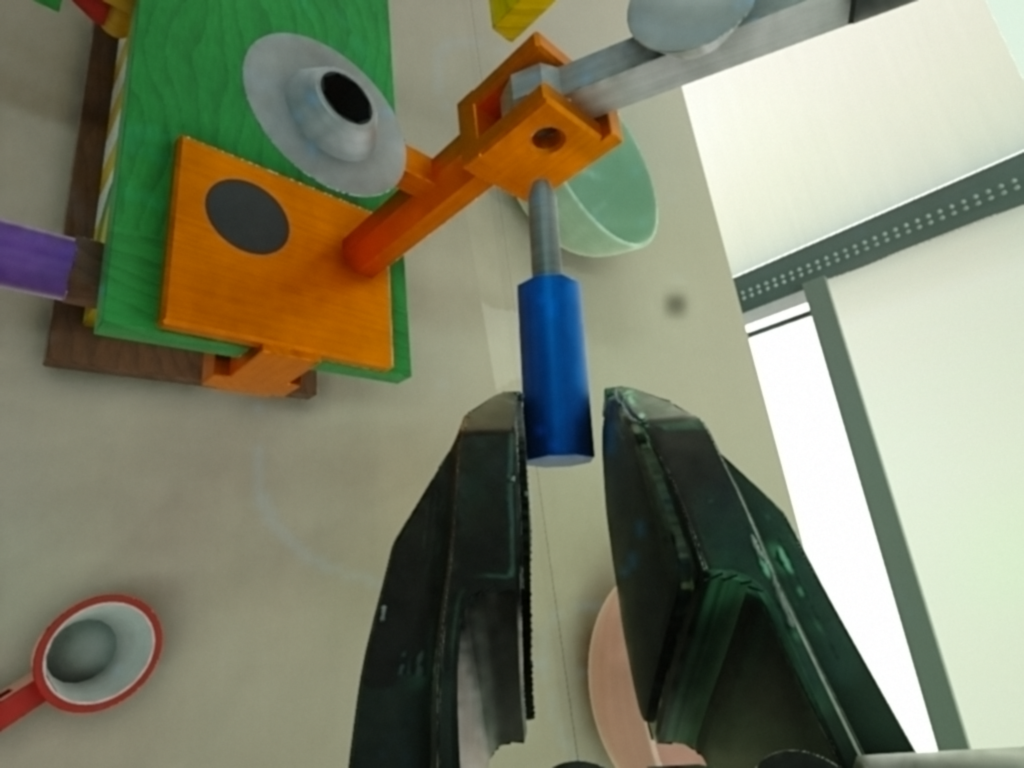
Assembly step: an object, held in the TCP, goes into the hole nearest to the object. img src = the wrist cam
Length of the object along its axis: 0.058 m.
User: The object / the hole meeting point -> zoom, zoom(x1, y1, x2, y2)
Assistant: zoom(400, 90, 630, 320)
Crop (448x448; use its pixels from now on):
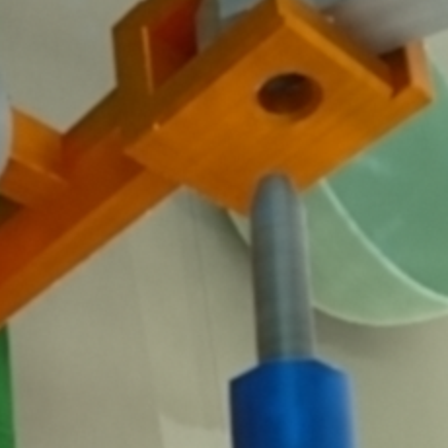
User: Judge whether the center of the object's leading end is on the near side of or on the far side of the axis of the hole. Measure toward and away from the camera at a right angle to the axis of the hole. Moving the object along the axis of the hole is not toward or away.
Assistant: Near side
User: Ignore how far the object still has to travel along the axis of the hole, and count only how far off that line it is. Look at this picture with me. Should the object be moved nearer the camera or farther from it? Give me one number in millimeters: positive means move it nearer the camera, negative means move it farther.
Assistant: -1.7 mm
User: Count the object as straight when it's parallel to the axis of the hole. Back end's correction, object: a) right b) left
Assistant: a
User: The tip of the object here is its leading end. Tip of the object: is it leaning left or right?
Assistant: Right.
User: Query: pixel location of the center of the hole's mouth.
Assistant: (286, 98)
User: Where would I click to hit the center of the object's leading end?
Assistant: (274, 181)
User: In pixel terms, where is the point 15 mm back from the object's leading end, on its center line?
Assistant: (282, 305)
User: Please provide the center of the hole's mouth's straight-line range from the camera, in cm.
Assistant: 13.5 cm
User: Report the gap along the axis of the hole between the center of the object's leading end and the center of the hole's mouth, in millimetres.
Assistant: 11.6
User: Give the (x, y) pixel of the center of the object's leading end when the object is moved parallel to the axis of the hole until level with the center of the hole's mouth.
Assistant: (262, 92)
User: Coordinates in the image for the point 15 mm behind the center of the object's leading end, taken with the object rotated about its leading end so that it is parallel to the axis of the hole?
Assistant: (290, 305)
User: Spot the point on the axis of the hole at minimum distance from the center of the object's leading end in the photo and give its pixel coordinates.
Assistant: (299, 187)
